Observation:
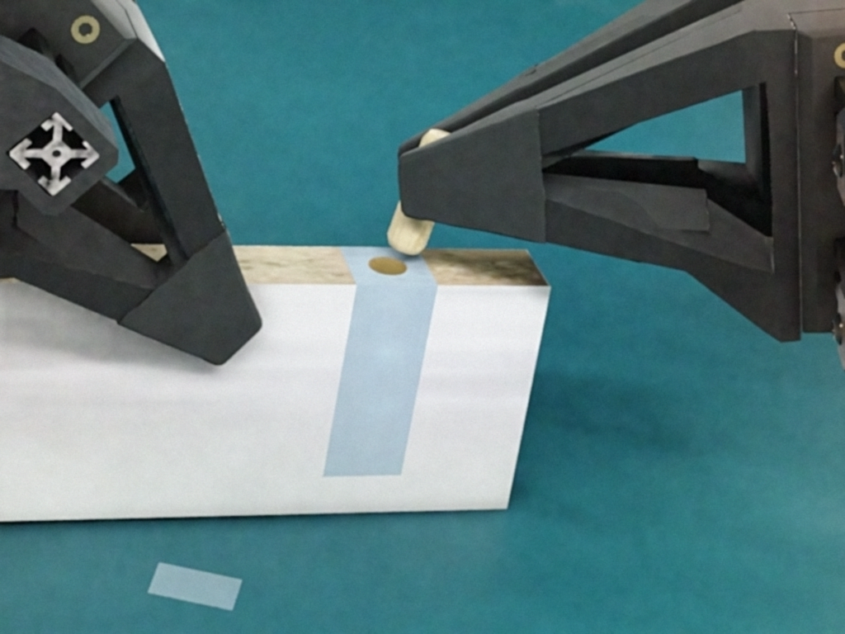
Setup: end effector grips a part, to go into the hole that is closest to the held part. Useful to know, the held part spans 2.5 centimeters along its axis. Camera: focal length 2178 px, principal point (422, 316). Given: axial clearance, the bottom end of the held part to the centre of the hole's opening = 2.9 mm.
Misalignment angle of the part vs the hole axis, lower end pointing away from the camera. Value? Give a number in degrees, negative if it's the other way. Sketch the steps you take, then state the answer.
If it were straight, the part would be seen about 64° from end-on
It's seen about 70° from end-on
Its tail end leans 70 - 64 = 6° away from the camera, so its lower end points towards the camera
Answer: -6

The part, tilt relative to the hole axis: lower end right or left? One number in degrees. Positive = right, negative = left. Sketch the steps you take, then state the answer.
Lower end at (403, 246)
10 mm back along its center line: (420, 202)
If it were straight, that would be at (410, 202)
The difference has a component of 9.7 px right
At about 4.99 px/mm, that's 9.7 / 4.99 = 1.9 mm
Its tail end leans asin(1.9 / 10) = 11° that way, so its lower end points left
Answer: -11

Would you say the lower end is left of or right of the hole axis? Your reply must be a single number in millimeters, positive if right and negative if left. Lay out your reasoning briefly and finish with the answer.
Lower end at (403, 246), hole at (387, 266)
Gap along the axis ≈ 2.9 mm
Pushed straight in, it lands at (402, 259)
Its miss has a component of 13.3 px right
Scale that way ≈ 4.94 px/mm
Offset = 13.3 / 4.94 = 2.7 mm
Answer: 2.7

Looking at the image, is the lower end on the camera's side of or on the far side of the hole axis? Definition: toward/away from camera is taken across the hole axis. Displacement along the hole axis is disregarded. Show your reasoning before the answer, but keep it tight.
Lower end at (403, 246), hole at (387, 266)
Gap along the axis ≈ 2.9 mm
Pushed straight in, it lands at (402, 259)
Its miss has a component of 8.6 px away from the camera
Scale that way ≈ 2.23 px/mm
Offset = 8.6 / 2.23 = 3.9 mm
Answer: far side

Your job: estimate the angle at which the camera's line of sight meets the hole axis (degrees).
63

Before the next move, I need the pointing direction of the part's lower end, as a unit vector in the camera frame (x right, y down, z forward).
[-0.33, 0.87, 0.36]

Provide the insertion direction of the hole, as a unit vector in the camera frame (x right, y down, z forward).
[-0.13, 0.87, 0.47]
